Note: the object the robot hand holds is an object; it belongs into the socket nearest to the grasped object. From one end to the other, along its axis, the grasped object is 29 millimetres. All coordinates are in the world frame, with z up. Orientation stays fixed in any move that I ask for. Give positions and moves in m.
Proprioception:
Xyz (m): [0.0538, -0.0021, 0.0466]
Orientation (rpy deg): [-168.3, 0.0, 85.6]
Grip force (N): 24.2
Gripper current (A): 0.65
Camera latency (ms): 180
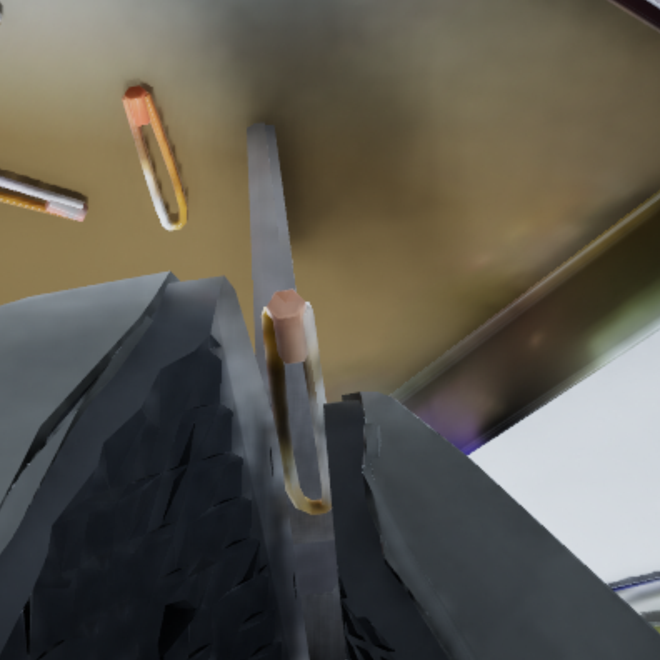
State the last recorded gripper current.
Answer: 0.65 A

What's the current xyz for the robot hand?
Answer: [0.0538, -0.0021, 0.0466]
